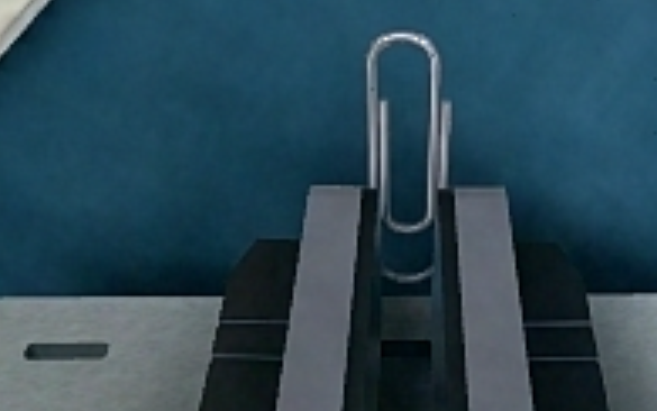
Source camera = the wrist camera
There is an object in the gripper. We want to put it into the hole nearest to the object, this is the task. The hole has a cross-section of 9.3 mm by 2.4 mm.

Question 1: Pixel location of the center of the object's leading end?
(407, 281)
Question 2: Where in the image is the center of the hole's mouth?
(392, 348)
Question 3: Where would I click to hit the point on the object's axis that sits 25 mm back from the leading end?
(408, 67)
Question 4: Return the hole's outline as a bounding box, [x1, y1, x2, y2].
[351, 339, 433, 356]
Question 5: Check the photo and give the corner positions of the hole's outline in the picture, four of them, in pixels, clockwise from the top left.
(351, 340), (432, 339), (433, 356), (351, 356)
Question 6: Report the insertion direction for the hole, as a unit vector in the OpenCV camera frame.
[-0.03, 0.67, 0.75]
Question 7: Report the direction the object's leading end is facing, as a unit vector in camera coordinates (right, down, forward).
[-0.03, 0.77, 0.64]
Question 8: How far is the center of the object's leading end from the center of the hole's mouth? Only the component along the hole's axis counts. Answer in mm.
9 mm
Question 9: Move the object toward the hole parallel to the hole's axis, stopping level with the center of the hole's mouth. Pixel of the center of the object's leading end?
(407, 337)
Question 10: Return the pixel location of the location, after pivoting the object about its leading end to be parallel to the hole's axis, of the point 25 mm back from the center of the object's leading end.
(407, 89)
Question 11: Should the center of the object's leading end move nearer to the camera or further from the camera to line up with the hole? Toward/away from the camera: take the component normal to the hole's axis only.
Nearer
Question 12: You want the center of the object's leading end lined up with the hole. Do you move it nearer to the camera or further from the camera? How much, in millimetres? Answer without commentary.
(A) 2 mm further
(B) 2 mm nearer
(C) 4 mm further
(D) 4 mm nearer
B
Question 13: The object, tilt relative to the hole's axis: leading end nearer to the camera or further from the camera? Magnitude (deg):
Nearer, 8 deg
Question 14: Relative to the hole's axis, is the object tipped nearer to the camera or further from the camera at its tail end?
Further
